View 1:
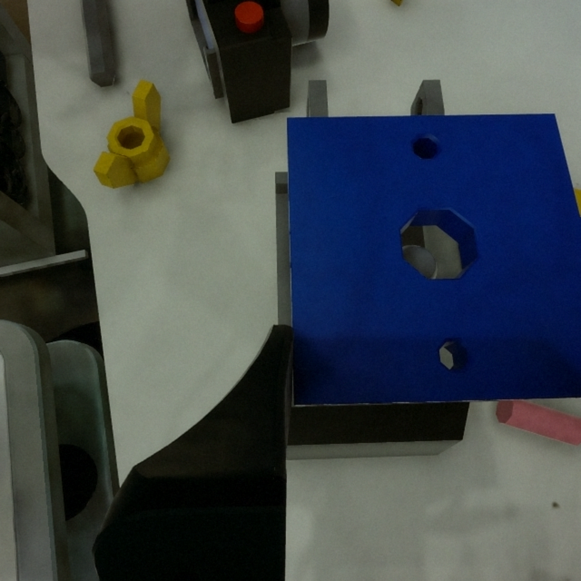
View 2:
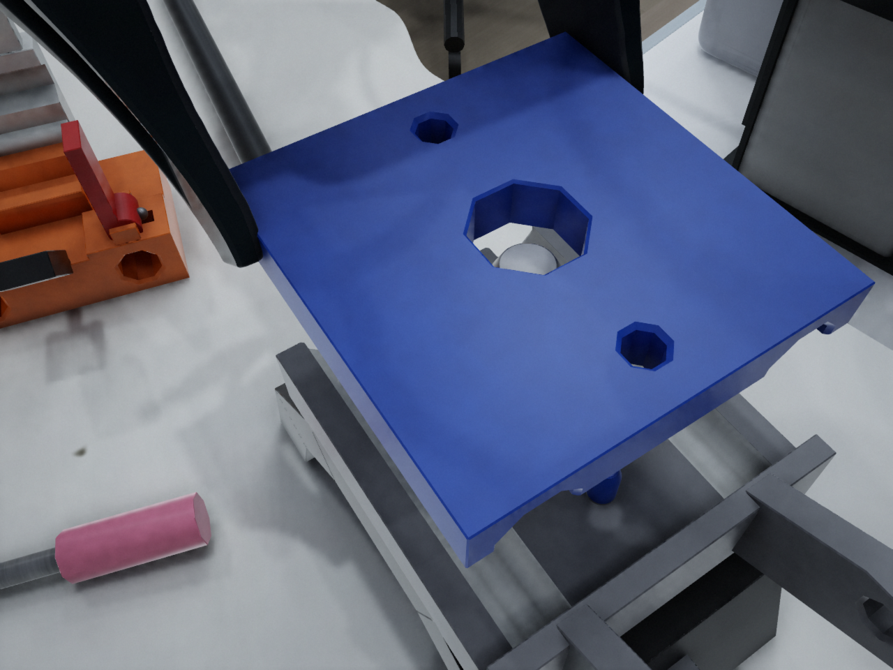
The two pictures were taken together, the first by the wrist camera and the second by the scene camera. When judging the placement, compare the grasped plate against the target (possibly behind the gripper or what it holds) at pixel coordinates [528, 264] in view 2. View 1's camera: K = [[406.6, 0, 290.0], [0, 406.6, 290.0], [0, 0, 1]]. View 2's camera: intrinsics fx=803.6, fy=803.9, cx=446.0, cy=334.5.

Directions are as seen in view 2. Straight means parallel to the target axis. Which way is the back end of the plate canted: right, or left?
It's canted right.
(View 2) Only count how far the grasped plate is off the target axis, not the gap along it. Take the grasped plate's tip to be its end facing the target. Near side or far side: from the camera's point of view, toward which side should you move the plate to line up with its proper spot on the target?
Far side
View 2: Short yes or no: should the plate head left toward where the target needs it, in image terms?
No
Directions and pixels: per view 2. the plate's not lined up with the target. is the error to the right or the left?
to the left
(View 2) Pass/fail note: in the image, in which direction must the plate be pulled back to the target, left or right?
Right
